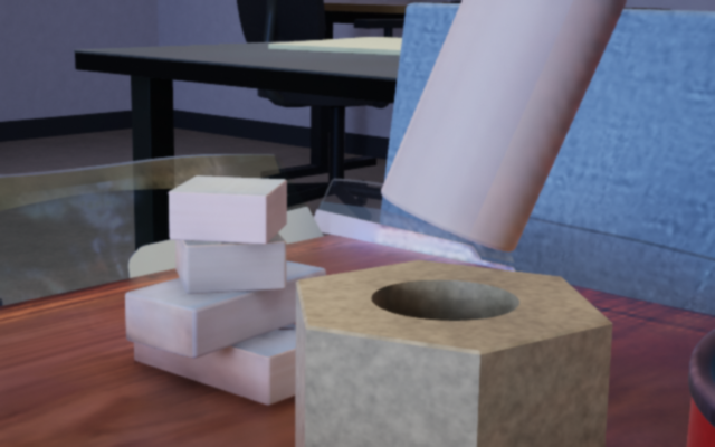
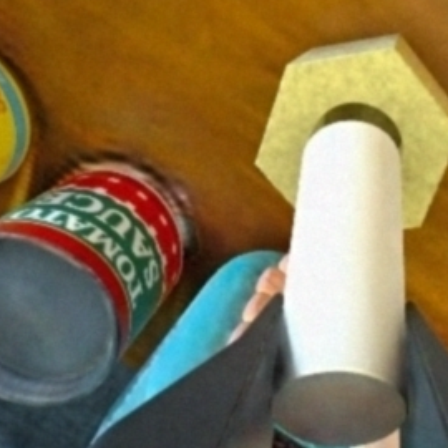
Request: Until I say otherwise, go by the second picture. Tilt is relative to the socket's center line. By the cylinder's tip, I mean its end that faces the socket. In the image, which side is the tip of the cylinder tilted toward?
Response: Left

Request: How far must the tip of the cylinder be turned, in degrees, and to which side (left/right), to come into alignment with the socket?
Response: 4.1 degrees, right

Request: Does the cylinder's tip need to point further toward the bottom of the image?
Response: Yes
